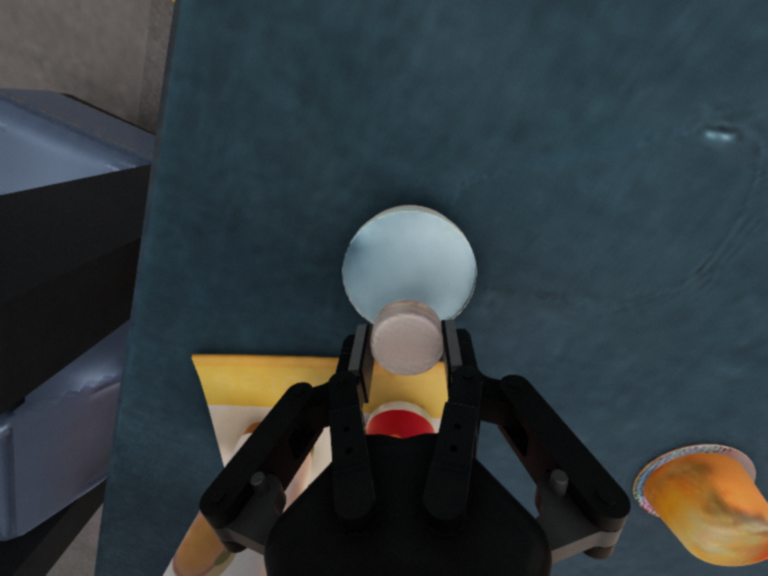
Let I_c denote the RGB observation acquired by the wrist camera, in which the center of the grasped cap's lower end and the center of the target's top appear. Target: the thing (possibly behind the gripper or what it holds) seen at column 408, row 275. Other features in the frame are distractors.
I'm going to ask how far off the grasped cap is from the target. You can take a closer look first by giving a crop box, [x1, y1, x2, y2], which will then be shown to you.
[250, 140, 530, 420]
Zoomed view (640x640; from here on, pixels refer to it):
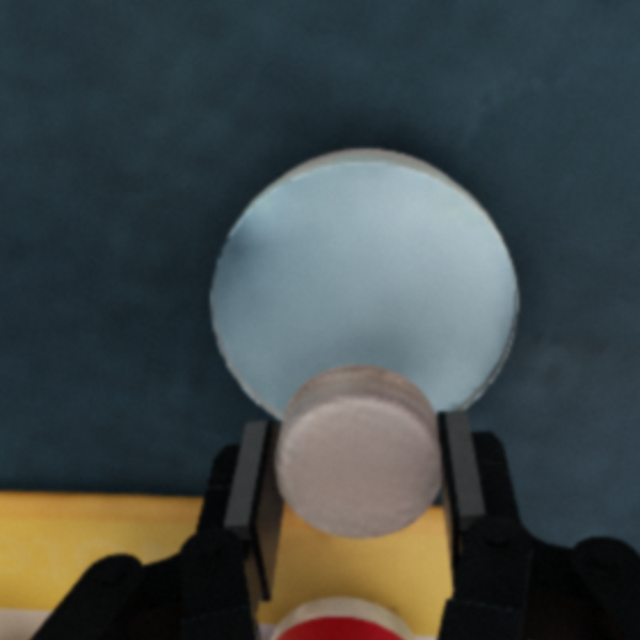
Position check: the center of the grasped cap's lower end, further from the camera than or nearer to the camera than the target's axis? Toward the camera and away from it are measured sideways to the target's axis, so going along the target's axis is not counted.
Further
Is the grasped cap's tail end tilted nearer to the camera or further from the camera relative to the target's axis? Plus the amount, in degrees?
Nearer, 1°
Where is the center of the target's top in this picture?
(362, 308)
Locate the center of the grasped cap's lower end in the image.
(359, 434)
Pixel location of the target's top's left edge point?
(213, 305)
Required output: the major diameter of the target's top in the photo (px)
300 px
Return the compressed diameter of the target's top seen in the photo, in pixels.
274 px
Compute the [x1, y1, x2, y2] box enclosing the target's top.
[215, 161, 514, 436]
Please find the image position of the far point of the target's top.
(359, 436)
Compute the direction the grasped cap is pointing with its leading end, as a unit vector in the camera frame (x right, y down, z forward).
[0.08, -0.42, 0.91]
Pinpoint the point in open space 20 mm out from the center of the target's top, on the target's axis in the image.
(361, 342)
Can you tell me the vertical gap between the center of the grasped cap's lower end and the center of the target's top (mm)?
23.8 mm
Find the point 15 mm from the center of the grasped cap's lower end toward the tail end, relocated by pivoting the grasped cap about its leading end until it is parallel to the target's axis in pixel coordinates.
(358, 469)
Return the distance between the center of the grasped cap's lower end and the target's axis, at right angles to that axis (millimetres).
23.3 mm
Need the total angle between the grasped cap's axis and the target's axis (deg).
1°
